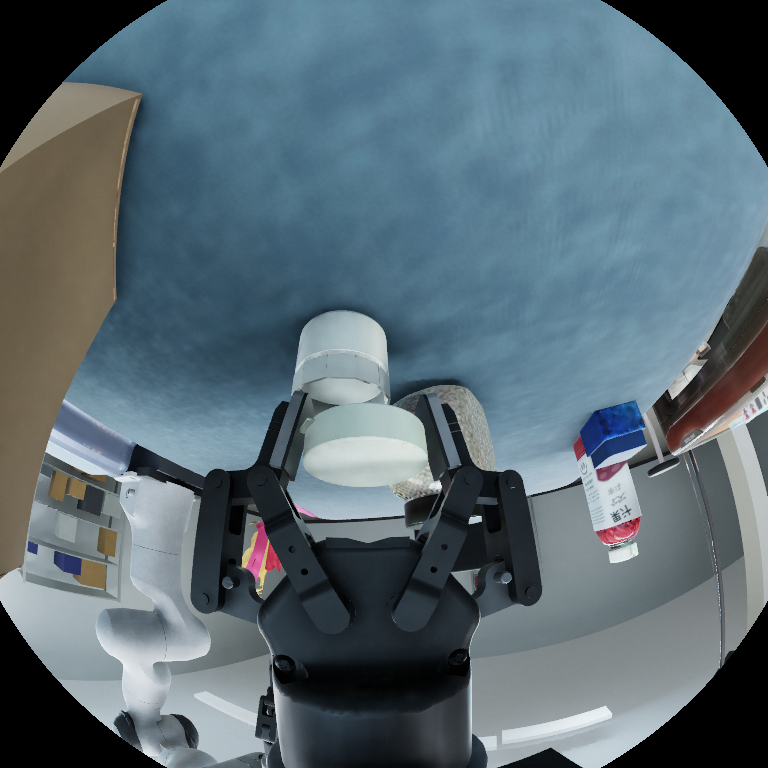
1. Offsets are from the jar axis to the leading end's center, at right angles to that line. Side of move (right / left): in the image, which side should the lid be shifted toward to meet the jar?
Left

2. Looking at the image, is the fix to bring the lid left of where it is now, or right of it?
The fix is to bring it left.

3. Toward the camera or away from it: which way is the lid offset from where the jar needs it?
Toward

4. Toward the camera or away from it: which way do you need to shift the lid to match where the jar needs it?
Away

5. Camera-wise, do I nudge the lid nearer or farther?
farther

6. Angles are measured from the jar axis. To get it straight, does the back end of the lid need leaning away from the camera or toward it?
Away from the camera
